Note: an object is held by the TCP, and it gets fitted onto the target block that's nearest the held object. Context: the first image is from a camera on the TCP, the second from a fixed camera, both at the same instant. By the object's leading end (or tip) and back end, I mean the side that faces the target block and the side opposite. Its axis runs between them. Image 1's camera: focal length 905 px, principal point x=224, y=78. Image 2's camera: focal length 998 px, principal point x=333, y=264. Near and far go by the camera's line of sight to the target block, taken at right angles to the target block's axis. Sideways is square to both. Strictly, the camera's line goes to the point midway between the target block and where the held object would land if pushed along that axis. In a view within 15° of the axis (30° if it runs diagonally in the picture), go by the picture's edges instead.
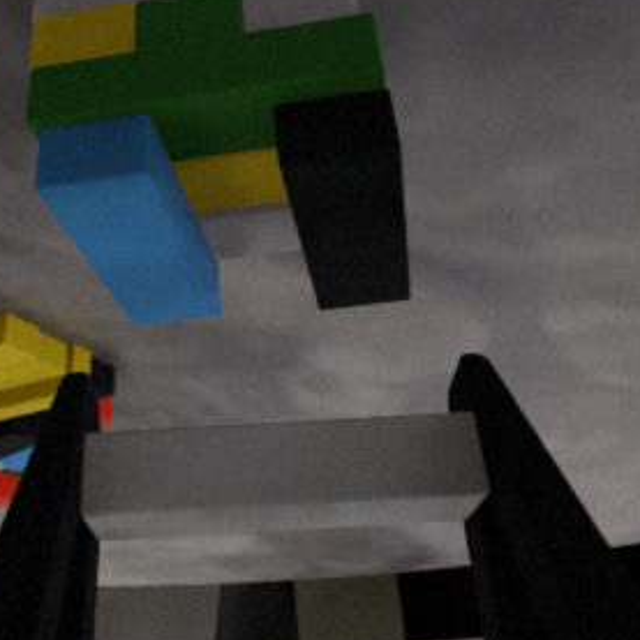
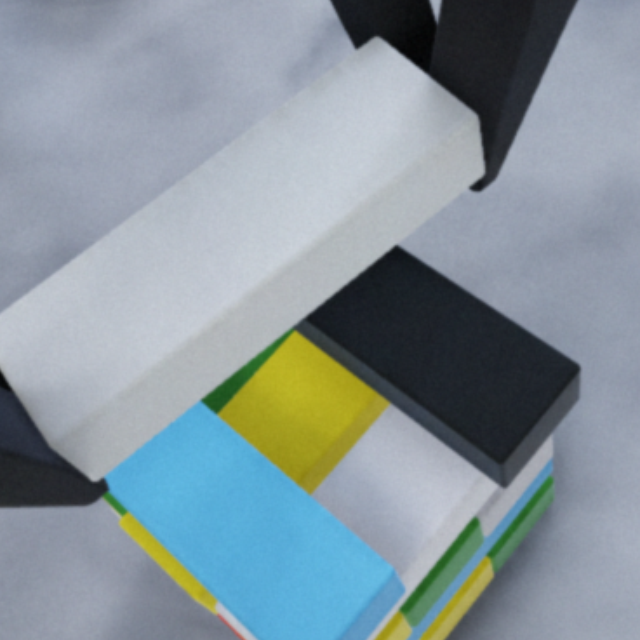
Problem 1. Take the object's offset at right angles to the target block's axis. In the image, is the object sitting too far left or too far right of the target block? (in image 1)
Right

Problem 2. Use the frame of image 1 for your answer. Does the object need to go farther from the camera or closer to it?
Closer to the camera, by 4.4 mm.

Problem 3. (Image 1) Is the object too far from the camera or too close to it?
Too far from the camera, by 4.4 mm.

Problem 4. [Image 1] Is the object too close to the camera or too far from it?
Too far
